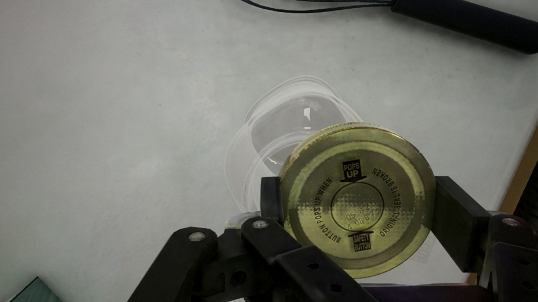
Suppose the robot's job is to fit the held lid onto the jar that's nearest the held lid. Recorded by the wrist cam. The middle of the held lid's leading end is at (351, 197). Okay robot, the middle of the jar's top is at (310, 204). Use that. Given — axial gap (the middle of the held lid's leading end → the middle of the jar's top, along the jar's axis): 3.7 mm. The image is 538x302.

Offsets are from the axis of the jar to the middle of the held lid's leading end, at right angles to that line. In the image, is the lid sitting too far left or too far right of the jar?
Right
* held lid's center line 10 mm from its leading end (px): (356, 206)
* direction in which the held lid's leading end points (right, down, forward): [-0.02, -0.26, 0.97]
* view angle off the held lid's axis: 24.3°
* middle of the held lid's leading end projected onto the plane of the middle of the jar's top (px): (349, 194)
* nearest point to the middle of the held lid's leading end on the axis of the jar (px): (311, 207)
